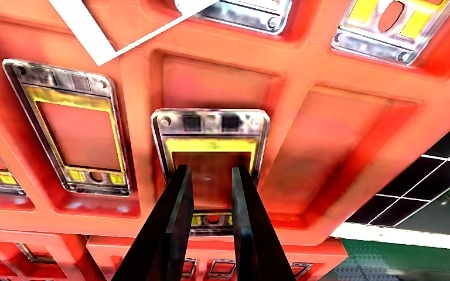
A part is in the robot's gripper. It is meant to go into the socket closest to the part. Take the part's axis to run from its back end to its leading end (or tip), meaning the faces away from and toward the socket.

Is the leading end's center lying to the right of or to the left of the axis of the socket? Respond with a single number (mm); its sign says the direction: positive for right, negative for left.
6.1

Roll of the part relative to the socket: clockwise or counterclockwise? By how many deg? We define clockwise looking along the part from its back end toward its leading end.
Counterclockwise, 9°

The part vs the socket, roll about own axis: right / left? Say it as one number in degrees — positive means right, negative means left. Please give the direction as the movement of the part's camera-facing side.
-9

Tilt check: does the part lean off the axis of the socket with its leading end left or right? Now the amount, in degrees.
0°

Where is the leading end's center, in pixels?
(213, 186)

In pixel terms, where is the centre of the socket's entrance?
(204, 167)

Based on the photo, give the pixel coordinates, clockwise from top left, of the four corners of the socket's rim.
(144, 45), (288, 74), (232, 224), (157, 219)

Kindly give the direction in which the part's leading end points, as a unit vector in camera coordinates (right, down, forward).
[-0.03, -0.55, 0.84]

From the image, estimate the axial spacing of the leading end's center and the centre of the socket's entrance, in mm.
14.7 mm

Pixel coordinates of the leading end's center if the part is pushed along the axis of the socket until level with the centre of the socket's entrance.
(213, 168)
